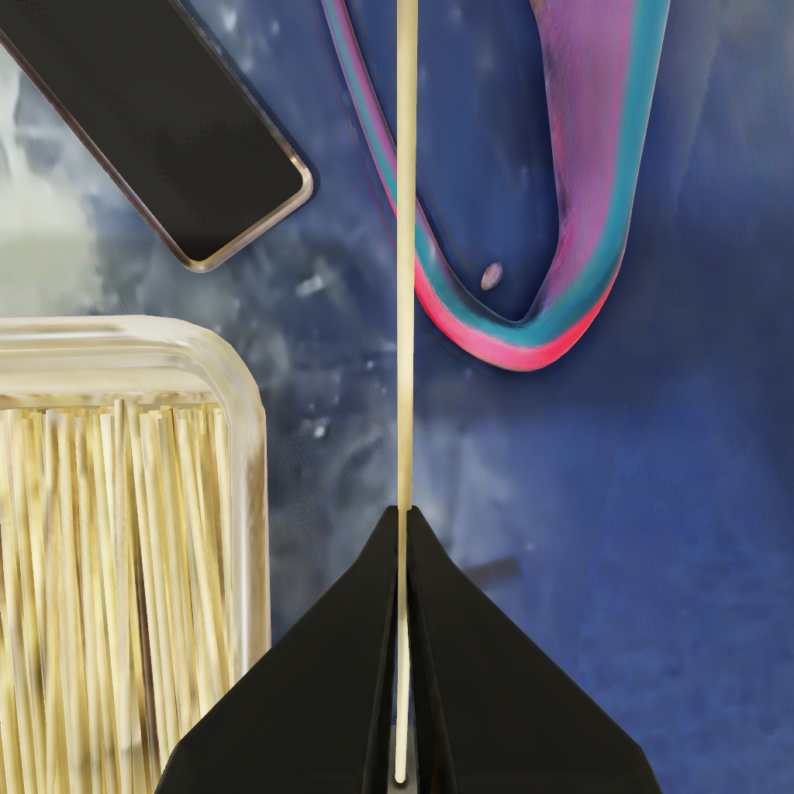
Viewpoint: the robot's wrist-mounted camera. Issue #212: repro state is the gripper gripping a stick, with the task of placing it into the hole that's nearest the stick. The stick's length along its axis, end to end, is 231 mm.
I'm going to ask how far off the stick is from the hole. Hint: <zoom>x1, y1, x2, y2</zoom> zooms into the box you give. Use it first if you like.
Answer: <zoom>350, 694, 450, 794</zoom>
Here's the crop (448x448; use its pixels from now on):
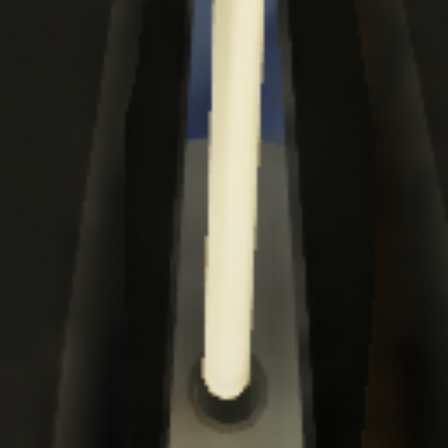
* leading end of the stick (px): (226, 370)
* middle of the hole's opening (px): (228, 388)
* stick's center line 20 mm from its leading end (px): (228, 213)
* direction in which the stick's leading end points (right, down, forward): [0.00, 0.94, 0.34]
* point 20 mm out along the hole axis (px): (229, 212)
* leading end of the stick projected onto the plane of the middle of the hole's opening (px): (226, 392)
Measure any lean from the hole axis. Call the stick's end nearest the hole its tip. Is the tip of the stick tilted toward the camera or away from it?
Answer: away
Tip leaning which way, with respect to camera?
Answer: Away from the camera.
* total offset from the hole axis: 0.3 mm
